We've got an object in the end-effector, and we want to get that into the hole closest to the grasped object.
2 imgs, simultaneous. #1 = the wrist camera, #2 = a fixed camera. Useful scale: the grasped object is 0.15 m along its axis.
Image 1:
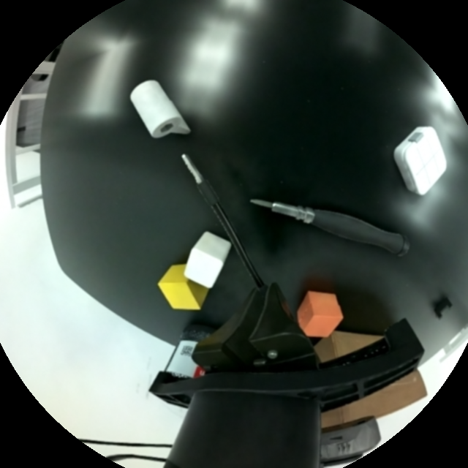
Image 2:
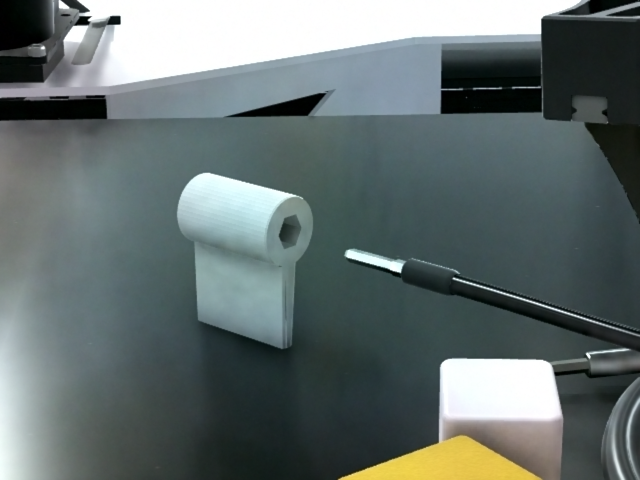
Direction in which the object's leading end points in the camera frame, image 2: [-0.77, -0.21, 0.60]
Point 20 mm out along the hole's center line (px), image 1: (182, 152)
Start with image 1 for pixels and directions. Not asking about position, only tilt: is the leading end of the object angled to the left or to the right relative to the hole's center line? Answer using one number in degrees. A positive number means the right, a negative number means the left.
0
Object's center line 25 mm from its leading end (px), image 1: (205, 189)
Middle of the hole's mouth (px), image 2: (290, 231)
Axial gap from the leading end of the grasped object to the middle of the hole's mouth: 21.3 mm
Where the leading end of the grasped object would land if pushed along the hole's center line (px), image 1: (167, 128)
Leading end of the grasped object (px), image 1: (184, 155)
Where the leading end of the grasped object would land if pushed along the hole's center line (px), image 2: (288, 237)
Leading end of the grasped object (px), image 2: (347, 254)
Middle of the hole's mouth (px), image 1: (167, 127)
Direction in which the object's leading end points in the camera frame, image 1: [-0.50, -0.81, -0.30]
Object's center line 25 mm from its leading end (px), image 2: (421, 274)
